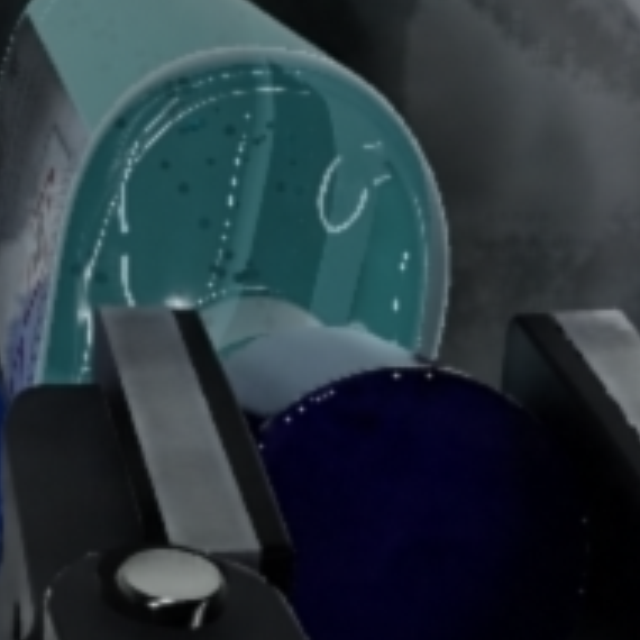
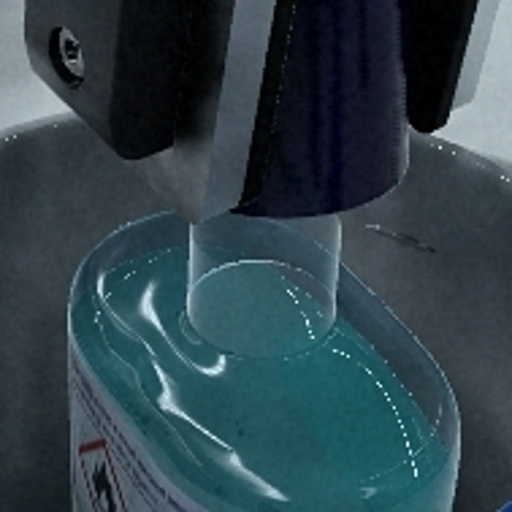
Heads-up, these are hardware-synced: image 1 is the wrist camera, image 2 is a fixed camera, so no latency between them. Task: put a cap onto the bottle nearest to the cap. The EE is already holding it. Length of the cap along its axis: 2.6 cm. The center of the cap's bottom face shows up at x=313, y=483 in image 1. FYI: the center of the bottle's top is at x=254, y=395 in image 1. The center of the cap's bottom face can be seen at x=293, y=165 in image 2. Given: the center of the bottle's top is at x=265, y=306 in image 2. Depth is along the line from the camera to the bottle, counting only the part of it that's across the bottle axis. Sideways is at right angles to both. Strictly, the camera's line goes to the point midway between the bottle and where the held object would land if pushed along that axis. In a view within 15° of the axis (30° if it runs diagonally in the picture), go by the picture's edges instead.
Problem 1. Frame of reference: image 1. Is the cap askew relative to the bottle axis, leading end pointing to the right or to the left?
Left

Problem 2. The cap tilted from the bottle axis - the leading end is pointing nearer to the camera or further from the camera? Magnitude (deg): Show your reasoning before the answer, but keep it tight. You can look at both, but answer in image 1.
Leading end at x=313, y=483
20 mm back along its center line: x=379, y=537
If it were straight, that would be at x=373, y=584
The difference has a component of 37.0 px nearer to the camera
At about 14.83 px/mm, that's 37.0 / 14.83 = 2.5 mm
Its back end leans asin(2.5 / 20) = 7° that way, so its leading end points further from the camera
Final answer: 7° further

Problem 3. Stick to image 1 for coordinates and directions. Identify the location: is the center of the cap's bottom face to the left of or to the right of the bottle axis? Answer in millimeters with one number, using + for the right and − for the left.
0.5

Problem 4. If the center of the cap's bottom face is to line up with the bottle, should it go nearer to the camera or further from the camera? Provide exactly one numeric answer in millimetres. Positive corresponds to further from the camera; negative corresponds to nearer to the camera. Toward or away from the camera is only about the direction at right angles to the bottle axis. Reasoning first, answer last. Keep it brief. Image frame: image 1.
Image 1: leading end at x=313, y=483, bottle at x=254, y=395
Image 2: leading end at x=293, y=165, bottle at x=265, y=306
Let g be the gap along the axis, d the offset away from image 1's camera, and s the offset to the right in image 1
s ≈ 0.5 mm
In image 1 it looks 7.4 mm out along the axis: 0.33 g + 0.95 d = 7.4
In image 2 it looks 13.3 mm out along the axis: 0.78 g - 0.18 d + 0.6 s = 13.3
Solving: g = 17.1 mm, d = 1.9 mm
Final answer: -1.9
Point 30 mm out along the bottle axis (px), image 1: x=329, y=525
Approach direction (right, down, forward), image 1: [0.01, -0.29, 0.96]
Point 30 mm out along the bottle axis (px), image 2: x=278, y=46
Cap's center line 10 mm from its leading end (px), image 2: x=289, y=69
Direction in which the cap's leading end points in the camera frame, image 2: [0.03, 0.96, 0.29]
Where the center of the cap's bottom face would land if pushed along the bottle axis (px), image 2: x=285, y=307
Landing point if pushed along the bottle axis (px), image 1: x=272, y=413

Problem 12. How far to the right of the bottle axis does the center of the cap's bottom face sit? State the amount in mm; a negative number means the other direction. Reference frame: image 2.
2.0

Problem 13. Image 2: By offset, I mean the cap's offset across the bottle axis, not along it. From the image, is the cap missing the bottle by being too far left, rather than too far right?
No
